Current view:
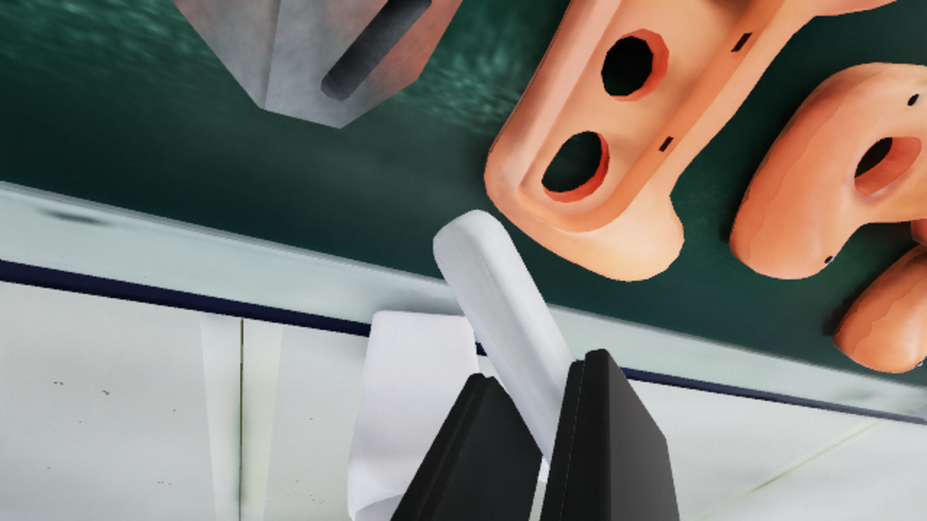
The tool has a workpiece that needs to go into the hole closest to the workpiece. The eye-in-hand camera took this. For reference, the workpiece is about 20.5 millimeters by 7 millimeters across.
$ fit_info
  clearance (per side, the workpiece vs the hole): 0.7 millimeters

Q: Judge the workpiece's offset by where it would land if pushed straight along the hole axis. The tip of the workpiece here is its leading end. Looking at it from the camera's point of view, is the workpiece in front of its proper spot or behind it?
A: behind
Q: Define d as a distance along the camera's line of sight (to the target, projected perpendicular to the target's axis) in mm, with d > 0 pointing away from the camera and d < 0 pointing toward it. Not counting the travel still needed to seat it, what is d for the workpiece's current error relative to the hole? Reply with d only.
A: 13.0
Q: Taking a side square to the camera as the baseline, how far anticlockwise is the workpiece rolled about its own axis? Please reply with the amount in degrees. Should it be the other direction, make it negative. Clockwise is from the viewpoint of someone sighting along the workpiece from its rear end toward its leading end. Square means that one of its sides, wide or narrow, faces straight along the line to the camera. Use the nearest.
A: -32
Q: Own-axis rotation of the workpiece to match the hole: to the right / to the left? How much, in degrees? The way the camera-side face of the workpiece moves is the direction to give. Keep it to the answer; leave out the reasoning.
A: right, 42 degrees
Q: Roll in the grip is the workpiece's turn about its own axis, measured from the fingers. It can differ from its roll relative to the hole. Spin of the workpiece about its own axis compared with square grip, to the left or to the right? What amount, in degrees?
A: left, 22 degrees
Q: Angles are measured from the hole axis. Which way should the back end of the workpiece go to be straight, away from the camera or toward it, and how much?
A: Away from the camera, 2 degrees.
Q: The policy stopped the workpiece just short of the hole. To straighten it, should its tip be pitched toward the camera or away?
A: Its tip should be pitched toward the camera.
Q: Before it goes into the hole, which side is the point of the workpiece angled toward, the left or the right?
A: It's angled toward the right.
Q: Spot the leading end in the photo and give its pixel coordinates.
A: (452,221)
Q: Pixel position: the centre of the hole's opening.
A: (375,44)
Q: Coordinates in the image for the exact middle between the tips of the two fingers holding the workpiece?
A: (556,405)
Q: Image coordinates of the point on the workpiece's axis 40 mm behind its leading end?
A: (545,391)
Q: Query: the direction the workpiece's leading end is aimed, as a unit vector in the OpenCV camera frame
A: [-0.48, -0.88, -0.06]
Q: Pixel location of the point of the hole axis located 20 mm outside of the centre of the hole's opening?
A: (457,150)
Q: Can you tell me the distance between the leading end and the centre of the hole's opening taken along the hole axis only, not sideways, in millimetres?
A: 27.5 mm
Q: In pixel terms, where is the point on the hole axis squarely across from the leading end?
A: (487,188)
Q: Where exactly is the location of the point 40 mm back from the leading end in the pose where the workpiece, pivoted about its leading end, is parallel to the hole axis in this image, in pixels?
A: (572,372)
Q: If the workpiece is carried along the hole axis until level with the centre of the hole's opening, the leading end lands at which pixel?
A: (364,109)
